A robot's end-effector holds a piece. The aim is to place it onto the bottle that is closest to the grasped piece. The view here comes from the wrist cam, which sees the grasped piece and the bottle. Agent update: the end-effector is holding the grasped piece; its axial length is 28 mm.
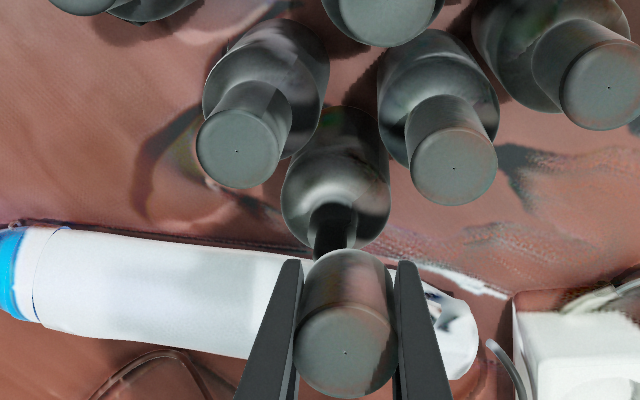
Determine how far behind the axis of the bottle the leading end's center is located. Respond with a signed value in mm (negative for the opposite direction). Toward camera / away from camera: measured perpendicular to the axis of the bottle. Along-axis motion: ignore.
-5

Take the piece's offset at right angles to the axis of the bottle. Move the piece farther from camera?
Yes

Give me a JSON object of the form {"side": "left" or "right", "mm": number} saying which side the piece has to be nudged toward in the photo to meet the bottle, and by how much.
{"side": "left", "mm": 6}

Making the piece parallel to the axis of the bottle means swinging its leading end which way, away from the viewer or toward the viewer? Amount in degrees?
Toward, 8.9°

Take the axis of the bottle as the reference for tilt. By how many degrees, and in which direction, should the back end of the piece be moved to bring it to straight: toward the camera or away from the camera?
8.9°, away from the camera

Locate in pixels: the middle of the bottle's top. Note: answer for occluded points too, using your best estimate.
(329, 257)

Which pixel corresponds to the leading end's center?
(348, 288)

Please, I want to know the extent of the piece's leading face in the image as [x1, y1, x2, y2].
[304, 247, 393, 328]

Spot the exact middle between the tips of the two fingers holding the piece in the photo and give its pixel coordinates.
(348, 268)

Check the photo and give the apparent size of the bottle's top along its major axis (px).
33 px

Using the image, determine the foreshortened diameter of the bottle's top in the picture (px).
28 px

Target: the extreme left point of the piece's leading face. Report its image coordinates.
(304, 284)

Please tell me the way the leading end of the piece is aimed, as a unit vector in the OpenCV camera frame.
[0.07, -0.29, 0.95]

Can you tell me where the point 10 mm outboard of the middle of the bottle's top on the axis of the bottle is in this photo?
(326, 277)

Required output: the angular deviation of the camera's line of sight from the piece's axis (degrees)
25.3°

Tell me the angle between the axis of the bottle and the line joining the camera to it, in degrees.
31.5°

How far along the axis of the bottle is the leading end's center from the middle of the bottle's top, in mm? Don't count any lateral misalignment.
21 mm

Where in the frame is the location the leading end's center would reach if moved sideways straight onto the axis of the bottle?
(323, 304)

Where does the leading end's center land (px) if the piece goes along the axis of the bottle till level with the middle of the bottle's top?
(351, 243)

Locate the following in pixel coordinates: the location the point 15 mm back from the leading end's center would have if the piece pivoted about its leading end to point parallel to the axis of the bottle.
(346, 329)
